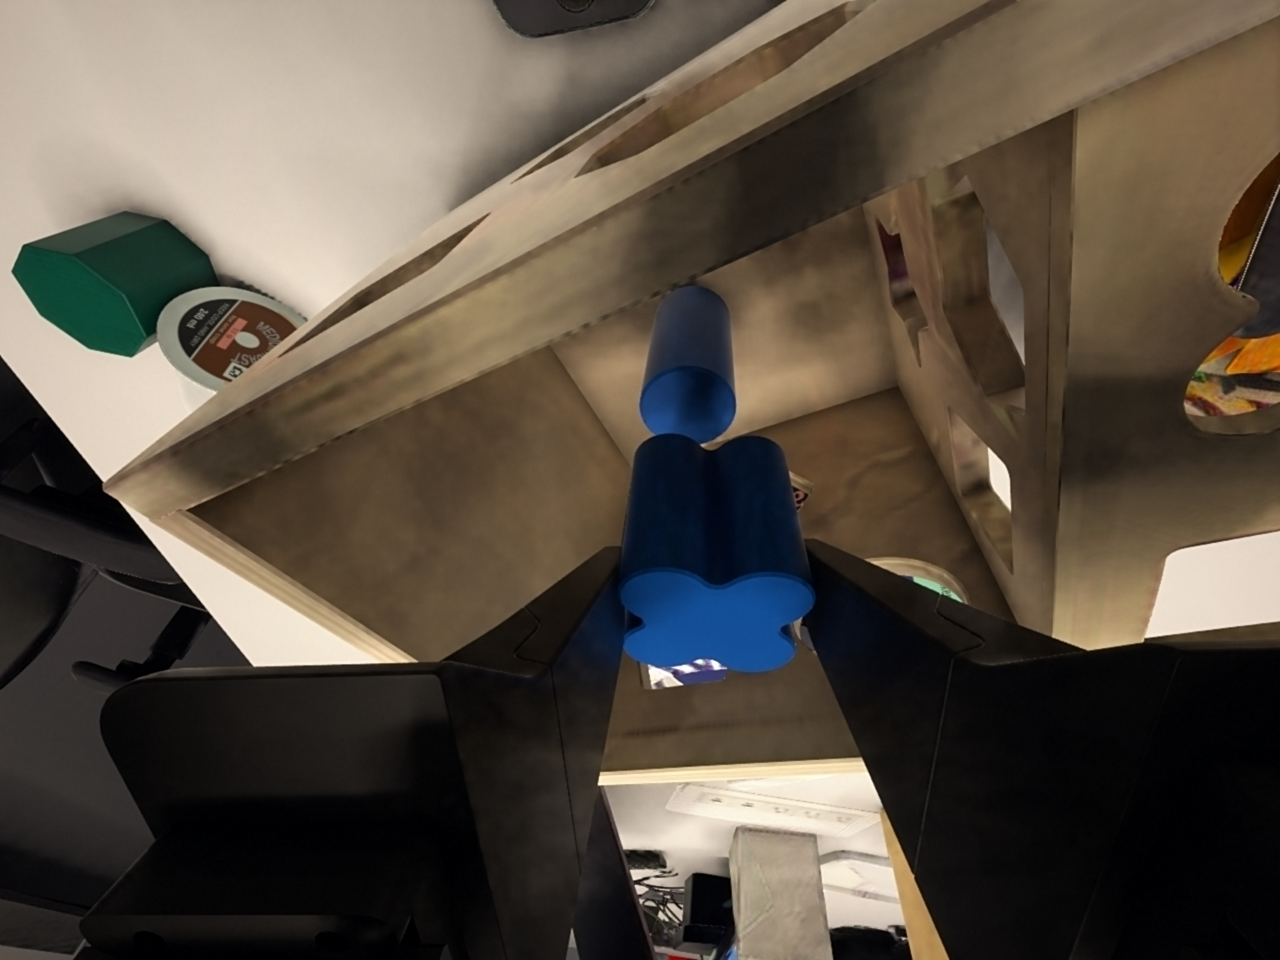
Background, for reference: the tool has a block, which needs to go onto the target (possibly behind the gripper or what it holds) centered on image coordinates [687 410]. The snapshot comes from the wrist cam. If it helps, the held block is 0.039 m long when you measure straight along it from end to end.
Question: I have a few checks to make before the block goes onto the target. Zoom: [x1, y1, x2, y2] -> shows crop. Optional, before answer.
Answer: [500, 240, 930, 670]
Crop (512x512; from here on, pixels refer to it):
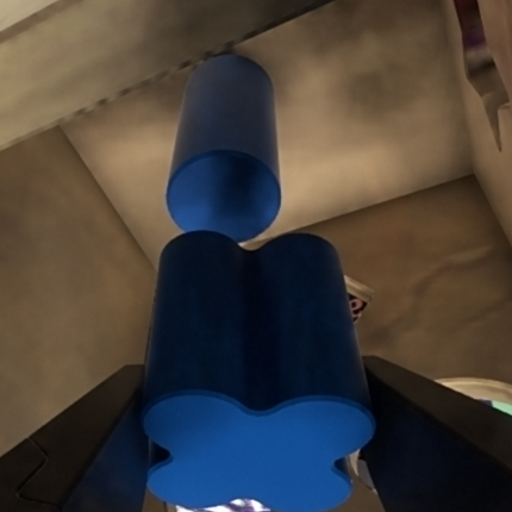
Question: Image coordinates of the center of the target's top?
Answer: [223, 202]
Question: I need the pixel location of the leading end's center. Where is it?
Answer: [245, 296]
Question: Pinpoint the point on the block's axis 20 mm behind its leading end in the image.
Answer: [248, 370]
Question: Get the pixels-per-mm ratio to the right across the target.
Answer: 4.0
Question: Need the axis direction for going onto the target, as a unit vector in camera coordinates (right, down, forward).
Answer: [0.10, -0.68, 0.73]
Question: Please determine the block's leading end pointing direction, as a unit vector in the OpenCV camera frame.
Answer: [0.07, -0.68, 0.73]
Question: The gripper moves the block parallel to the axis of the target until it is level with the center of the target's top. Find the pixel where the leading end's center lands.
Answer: [245, 211]
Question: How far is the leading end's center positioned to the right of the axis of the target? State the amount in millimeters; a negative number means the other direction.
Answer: 5.8
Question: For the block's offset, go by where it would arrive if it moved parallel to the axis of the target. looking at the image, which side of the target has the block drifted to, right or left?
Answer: right
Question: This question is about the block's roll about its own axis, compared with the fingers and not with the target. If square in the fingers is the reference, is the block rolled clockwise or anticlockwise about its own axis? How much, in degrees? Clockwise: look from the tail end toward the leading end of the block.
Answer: 3° clockwise
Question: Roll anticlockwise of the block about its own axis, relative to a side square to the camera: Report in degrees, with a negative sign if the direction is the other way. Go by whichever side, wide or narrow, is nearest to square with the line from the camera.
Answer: -5
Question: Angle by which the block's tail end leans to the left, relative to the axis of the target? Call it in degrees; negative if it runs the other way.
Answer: -2
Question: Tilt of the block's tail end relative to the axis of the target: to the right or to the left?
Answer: Right
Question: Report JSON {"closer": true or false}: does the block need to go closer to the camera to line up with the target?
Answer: {"closer": true}
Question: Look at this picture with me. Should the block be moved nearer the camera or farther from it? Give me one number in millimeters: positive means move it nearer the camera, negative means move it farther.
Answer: +2.5 mm
